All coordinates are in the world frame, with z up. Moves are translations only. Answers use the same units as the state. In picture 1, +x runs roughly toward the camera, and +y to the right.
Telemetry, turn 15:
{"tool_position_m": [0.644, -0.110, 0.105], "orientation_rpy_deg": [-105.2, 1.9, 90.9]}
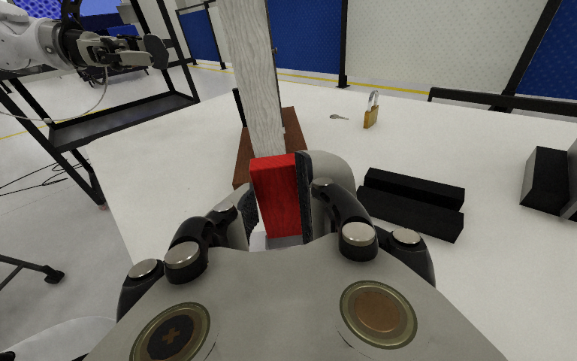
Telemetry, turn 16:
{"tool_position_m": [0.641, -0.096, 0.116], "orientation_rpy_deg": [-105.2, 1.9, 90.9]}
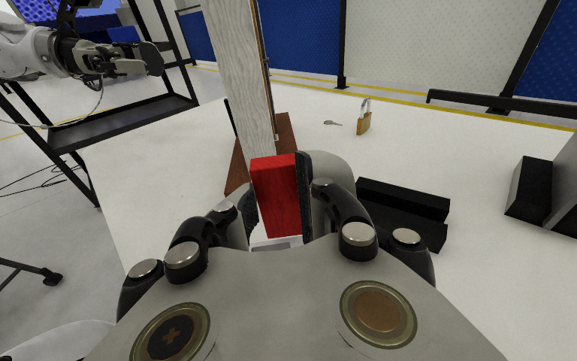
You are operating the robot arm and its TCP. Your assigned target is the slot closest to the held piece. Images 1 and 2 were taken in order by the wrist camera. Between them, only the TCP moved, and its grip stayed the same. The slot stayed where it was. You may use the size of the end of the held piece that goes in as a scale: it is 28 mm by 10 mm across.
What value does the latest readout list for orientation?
[-105.2, 1.9, 90.9]
